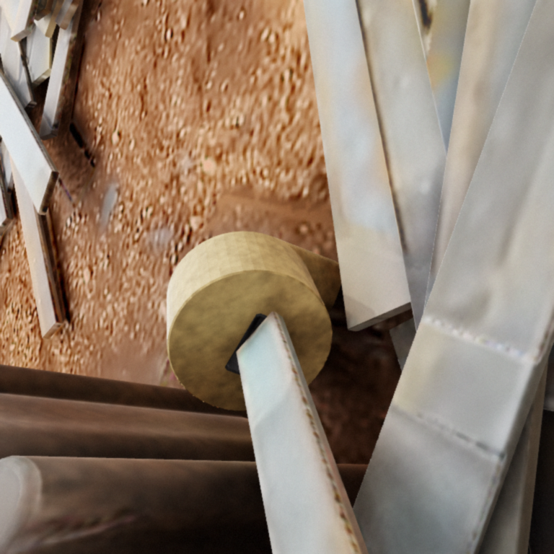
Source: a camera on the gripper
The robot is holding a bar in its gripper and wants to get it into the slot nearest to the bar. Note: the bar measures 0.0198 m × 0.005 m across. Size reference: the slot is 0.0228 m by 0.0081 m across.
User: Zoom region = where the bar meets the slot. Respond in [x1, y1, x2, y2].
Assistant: [120, 240, 420, 540]
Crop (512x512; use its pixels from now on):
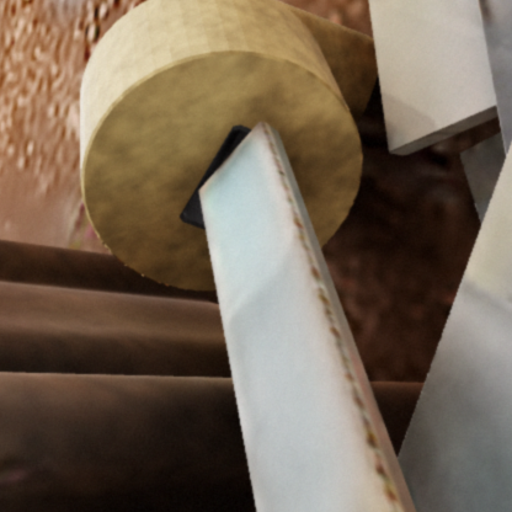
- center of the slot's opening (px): [224, 179]
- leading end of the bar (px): [238, 163]
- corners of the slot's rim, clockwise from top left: [234, 127], [269, 141], [215, 229], [181, 216]
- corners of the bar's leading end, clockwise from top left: [261, 119], [280, 133], [216, 206], [196, 192]
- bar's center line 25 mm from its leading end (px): [255, 228]
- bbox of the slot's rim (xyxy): [181, 127, 269, 229]
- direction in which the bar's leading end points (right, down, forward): [-0.15, -0.37, 0.92]
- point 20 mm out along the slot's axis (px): [238, 238]
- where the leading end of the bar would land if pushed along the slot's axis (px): [235, 151]
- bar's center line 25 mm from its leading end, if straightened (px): [258, 239]

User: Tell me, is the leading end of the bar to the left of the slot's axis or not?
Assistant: no

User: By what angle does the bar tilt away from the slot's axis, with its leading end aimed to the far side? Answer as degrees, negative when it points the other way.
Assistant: 5

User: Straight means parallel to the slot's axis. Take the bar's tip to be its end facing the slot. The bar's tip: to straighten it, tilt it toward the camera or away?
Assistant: Toward, by 5°.

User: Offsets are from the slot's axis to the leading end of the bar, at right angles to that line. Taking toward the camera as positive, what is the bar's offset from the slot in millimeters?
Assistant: 5.8 mm

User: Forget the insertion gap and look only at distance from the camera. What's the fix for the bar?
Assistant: Move it away from the camera.

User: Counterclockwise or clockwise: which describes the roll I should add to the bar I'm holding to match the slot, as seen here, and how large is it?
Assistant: Counterclockwise, 12°.

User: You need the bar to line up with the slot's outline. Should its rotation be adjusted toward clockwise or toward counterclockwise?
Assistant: It should be adjusted toward counterclockwise.
